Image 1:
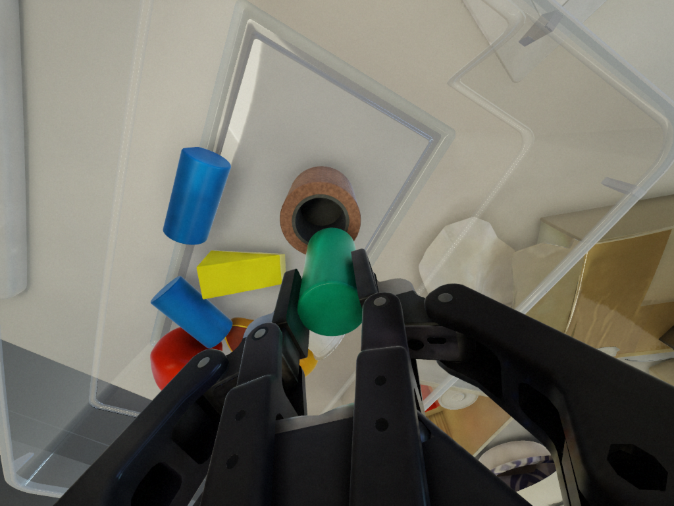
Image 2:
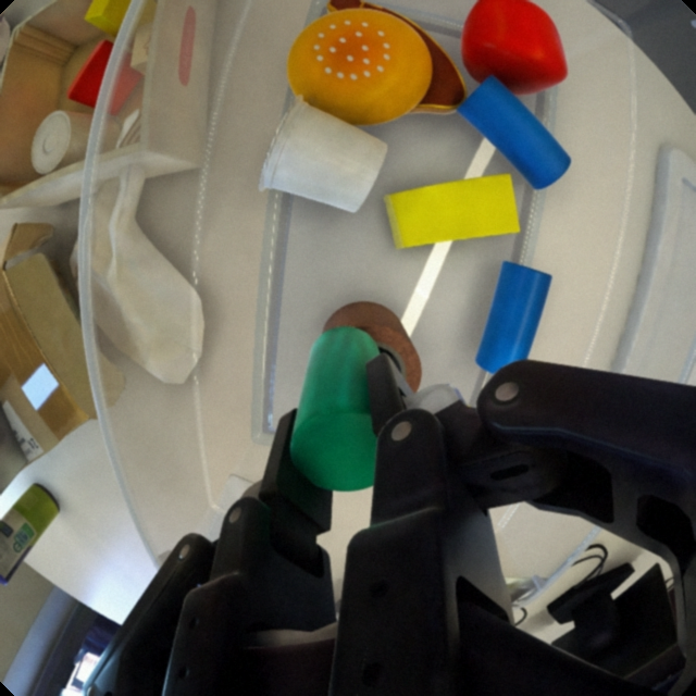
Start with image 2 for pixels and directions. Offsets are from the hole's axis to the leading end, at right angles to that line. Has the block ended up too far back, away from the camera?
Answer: No

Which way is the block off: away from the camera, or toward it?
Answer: toward

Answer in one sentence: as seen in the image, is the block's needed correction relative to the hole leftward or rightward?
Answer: Its needed correction is rightward.

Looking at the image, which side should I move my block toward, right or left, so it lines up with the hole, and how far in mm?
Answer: Right, 9.5 mm

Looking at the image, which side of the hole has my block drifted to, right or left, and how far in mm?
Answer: Left, 9.5 mm
